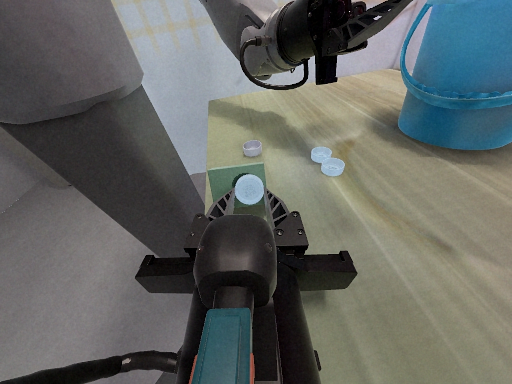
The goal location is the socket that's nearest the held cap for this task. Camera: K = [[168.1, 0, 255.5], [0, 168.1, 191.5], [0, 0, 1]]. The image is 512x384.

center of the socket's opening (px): (245, 186)
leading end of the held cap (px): (249, 188)
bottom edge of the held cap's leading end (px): (249, 201)
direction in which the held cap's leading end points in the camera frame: [0.00, -0.31, 0.95]
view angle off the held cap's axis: 17 degrees
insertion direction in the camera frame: [-0.03, -0.23, 0.97]
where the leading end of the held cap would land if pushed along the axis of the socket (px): (249, 187)
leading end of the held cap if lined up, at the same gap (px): (245, 187)
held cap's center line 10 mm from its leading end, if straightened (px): (249, 189)
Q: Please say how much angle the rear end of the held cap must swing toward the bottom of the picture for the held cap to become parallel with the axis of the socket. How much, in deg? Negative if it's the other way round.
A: -4
